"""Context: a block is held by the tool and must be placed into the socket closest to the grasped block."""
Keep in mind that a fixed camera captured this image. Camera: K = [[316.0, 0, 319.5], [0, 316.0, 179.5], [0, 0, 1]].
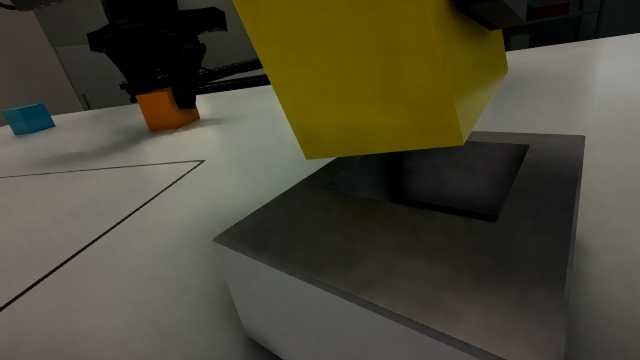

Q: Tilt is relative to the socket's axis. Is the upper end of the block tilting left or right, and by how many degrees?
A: Left, 12.9 degrees

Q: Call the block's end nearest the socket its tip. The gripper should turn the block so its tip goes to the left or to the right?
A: So the tip goes to the left.

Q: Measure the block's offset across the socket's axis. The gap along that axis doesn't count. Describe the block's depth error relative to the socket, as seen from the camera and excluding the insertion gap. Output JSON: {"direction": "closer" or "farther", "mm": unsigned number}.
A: {"direction": "farther", "mm": 3}

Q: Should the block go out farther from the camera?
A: No

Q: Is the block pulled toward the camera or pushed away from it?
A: pushed

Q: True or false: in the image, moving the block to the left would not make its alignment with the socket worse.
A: False

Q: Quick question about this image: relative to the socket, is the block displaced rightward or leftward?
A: It's displaced leftward.

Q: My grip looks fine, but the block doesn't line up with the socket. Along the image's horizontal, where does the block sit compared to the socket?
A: To the left of it.
